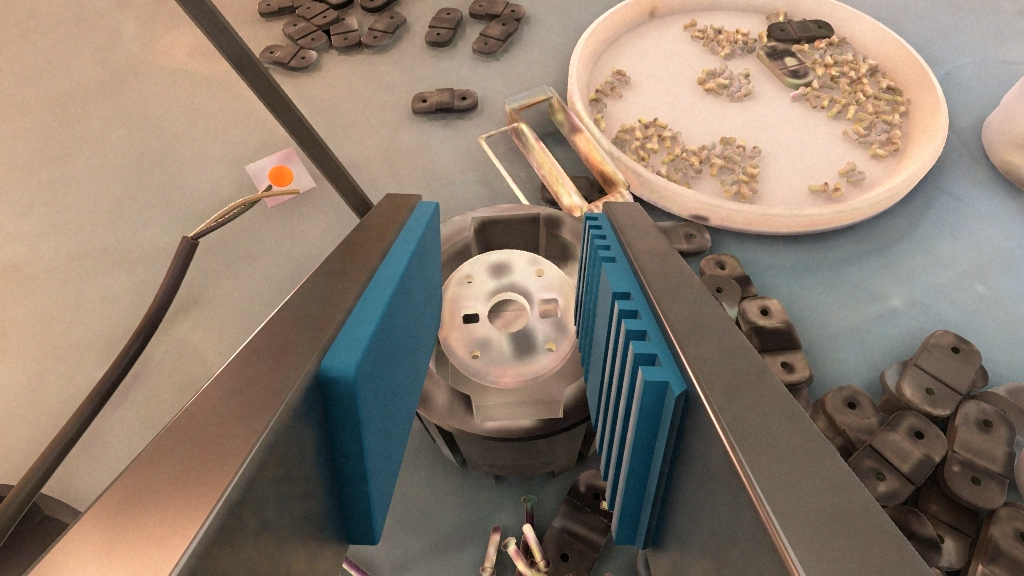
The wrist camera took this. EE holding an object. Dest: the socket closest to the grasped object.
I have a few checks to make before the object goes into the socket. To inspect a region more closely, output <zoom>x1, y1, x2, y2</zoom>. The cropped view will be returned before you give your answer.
<zoom>240, 80, 700, 540</zoom>
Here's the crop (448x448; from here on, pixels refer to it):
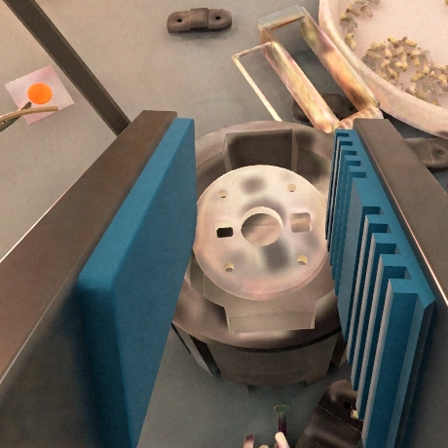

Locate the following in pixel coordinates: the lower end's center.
[261, 231]

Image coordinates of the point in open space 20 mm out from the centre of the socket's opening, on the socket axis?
[259, 157]

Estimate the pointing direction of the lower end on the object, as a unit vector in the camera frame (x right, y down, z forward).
[-0.01, 0.44, 0.90]

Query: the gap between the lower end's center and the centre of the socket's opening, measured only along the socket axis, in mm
2.5 mm

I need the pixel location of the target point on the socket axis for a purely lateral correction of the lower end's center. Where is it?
[263, 212]

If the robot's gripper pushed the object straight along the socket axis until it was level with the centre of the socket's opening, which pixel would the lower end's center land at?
[261, 238]

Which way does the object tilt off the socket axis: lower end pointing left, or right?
Left

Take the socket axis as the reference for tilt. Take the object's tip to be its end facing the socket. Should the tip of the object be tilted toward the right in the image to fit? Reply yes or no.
yes

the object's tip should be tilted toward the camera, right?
yes

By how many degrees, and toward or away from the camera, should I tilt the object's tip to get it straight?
6 degrees, toward the camera.

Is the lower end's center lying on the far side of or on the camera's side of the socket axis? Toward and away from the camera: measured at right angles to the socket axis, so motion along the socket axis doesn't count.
Camera's side
